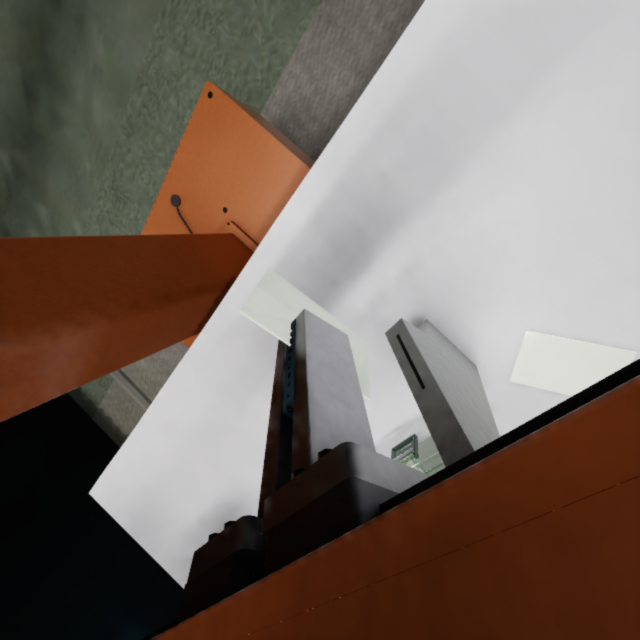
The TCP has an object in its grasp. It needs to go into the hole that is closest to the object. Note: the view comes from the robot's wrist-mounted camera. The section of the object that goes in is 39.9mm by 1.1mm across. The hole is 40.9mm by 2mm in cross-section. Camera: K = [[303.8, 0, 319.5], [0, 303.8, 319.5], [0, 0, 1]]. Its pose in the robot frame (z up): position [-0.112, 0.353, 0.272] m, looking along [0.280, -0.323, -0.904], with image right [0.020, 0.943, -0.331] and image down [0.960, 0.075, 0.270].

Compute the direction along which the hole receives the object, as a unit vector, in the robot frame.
[0.55, 0.62, -0.56]
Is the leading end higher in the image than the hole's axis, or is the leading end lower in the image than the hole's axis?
lower
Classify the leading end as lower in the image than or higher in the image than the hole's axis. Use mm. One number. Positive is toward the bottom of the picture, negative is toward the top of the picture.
13.6
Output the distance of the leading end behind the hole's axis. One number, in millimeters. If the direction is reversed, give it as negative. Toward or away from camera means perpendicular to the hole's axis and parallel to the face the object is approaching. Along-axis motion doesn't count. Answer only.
-13.0
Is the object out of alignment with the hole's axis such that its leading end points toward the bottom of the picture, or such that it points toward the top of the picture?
down
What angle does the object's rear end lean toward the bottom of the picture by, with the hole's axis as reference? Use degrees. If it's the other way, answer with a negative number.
-8
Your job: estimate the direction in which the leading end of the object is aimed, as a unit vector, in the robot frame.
[0.64, 0.70, -0.32]
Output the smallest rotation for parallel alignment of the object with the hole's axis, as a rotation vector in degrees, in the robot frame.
[-11, 11, 0]
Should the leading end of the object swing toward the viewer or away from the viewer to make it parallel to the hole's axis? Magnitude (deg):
away, 13°
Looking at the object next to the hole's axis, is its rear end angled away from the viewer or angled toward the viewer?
away
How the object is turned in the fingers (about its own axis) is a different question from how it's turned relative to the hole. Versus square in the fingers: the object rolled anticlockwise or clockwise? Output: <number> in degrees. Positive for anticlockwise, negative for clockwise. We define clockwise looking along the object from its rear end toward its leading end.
-2
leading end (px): (368, 368)
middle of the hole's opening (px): (409, 359)
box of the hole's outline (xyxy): [396, 333, 425, 389]
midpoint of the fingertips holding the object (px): (313, 337)
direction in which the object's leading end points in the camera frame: [0.78, 0.58, 0.24]
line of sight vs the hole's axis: 45°
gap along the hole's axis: 32.9 mm
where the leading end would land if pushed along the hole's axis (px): (414, 391)
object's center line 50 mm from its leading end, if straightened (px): (276, 322)
